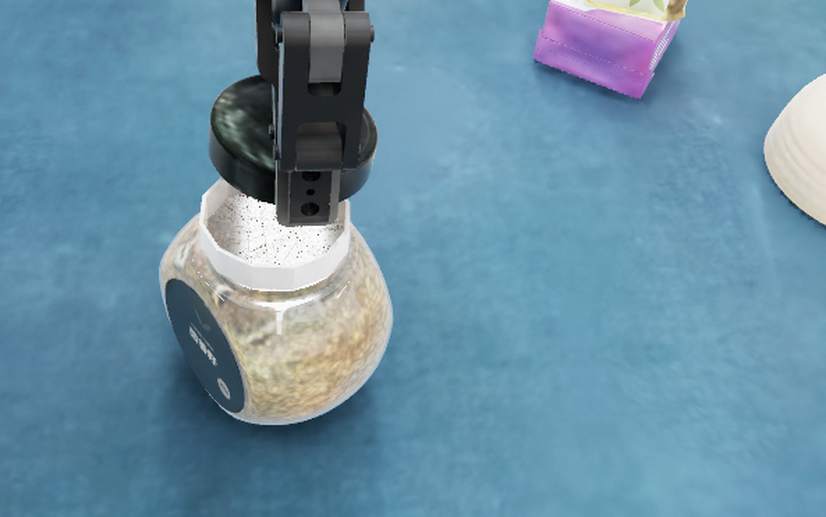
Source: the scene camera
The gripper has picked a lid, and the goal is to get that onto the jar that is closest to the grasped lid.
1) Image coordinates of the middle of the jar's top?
[275, 212]
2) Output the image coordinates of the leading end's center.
[290, 152]
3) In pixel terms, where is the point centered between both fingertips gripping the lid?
[297, 154]
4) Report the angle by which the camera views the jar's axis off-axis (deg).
44.9°
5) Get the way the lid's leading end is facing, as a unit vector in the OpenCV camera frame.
[-0.21, 0.69, 0.70]
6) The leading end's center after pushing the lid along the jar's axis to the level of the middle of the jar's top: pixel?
[290, 163]
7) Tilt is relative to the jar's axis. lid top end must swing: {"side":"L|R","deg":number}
{"side":"L","deg":6.1}
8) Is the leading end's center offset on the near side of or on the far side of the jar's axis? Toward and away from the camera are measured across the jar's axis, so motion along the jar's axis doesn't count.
Far side
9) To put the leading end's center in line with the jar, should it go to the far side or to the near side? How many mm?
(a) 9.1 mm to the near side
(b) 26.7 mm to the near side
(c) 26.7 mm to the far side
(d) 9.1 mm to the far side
b
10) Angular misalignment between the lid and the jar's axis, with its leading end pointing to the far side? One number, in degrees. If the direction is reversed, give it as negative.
-2.2
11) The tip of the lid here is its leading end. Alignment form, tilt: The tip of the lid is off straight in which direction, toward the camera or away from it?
The tip is off straight by 2.2° toward the camera.
